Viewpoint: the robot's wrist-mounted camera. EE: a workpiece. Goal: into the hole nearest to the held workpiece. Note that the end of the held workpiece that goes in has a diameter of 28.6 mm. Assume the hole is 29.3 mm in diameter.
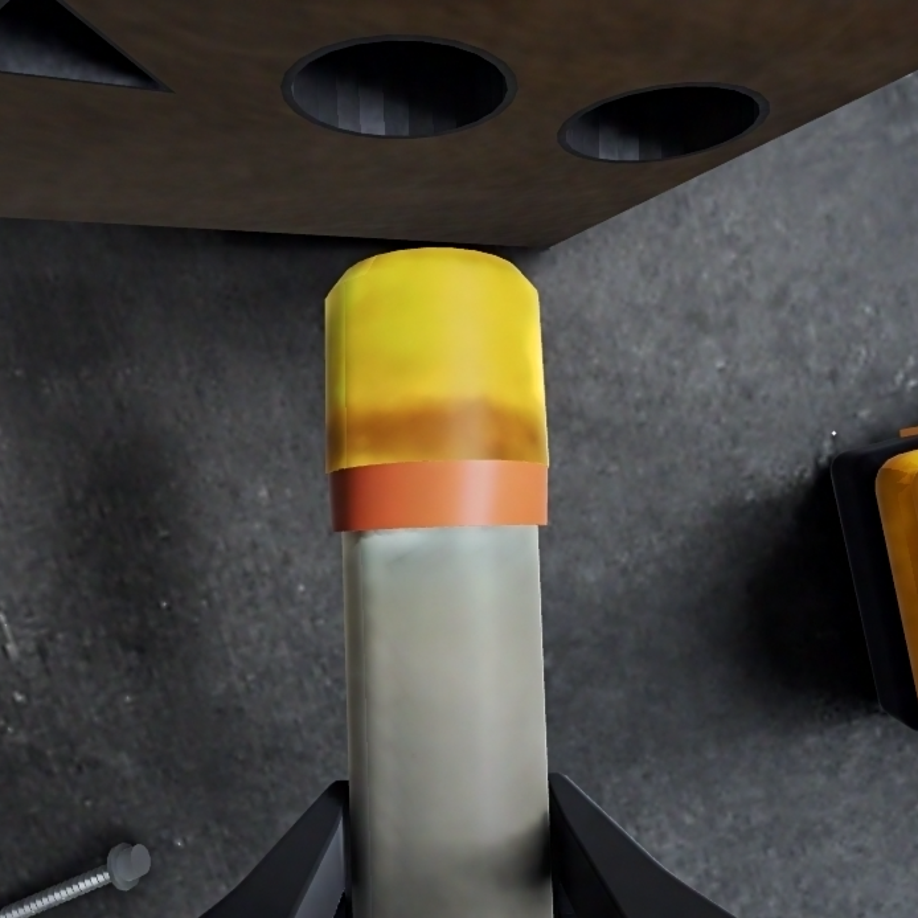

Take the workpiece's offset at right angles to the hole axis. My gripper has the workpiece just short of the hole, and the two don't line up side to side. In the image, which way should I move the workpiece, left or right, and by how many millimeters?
Left, 3.2 mm
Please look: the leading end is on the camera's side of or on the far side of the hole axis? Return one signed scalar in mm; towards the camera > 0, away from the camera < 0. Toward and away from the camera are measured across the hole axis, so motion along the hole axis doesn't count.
6.5
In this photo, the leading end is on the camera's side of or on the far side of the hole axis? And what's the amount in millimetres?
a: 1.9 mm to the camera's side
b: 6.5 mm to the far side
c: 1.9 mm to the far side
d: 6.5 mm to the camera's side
d
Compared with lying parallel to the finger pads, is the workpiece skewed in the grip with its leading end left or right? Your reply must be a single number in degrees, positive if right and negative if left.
0
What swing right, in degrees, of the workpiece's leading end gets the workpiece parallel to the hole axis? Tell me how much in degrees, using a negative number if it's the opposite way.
0
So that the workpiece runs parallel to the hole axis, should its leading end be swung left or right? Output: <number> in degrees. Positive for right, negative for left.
0
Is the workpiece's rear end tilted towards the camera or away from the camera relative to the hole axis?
towards
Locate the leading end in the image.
[431, 282]
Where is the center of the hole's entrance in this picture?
[400, 94]
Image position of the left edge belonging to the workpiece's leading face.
[333, 284]
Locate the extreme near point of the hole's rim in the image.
[396, 40]
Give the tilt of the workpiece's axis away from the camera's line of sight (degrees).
71°
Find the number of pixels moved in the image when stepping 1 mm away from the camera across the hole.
3.2
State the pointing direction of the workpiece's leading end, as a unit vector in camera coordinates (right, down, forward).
[-0.04, -1.00, 0.04]
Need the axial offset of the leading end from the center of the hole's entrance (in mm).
26.5 mm
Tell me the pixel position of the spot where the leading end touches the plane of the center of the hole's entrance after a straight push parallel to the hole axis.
[423, 72]
